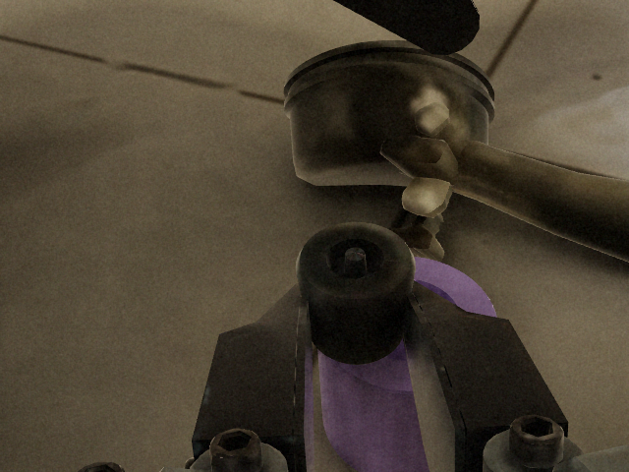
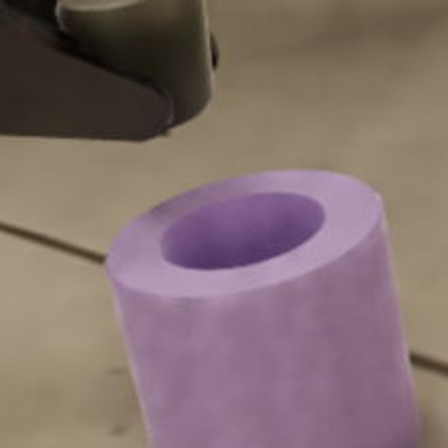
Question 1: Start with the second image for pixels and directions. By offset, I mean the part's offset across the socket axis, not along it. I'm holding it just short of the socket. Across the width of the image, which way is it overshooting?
To the left.

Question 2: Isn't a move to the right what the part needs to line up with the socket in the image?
Yes

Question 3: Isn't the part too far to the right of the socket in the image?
No

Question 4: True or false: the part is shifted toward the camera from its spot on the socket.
False
